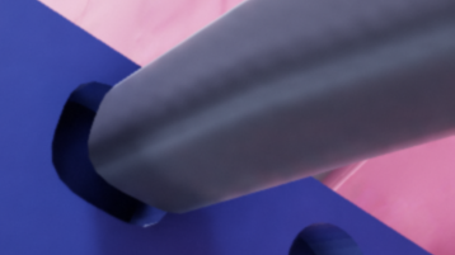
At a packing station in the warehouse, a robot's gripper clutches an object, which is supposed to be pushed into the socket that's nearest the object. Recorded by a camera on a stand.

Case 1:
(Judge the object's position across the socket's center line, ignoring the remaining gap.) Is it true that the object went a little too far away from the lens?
Yes
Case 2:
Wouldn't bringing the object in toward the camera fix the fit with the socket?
Yes
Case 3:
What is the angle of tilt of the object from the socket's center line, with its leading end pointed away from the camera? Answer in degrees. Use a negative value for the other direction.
7.6
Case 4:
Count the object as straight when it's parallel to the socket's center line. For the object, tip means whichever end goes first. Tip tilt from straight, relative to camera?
7.6° away from the camera.
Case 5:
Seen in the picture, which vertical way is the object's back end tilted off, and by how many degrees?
Up, 2.8°
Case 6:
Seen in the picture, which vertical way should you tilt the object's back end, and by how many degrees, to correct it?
Down, 2.8°
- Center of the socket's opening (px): (119, 153)
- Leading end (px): (151, 148)
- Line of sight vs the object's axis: 32.4 degrees
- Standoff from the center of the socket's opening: 3.6 mm
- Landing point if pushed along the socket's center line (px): (140, 152)
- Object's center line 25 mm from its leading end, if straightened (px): (253, 110)
